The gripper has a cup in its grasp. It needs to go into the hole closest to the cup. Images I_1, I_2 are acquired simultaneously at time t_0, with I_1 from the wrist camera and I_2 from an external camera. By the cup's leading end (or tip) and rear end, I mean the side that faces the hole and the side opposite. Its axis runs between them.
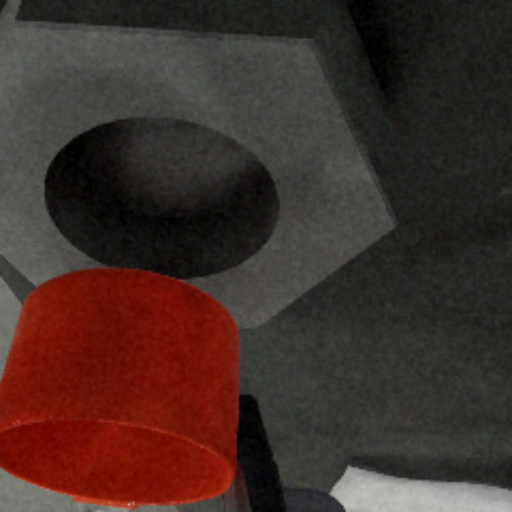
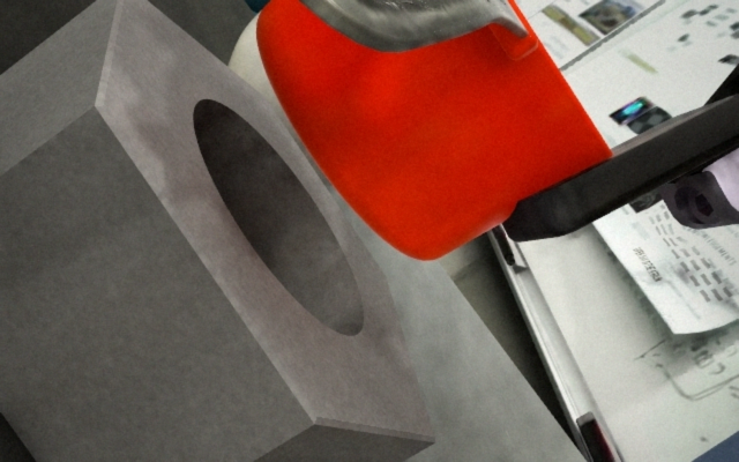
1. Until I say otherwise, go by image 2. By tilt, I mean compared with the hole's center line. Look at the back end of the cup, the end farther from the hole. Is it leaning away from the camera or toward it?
Toward it
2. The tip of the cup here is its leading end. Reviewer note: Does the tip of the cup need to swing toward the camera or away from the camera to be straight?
The tip needs to swing 4° toward the camera.
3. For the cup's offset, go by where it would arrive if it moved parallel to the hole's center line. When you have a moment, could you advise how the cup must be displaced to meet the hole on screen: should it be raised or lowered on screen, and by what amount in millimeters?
Lowered, 5 mm
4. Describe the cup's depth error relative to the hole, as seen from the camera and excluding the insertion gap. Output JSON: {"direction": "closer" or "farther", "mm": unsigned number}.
{"direction": "closer", "mm": 17}
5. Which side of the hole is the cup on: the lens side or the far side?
the lens side
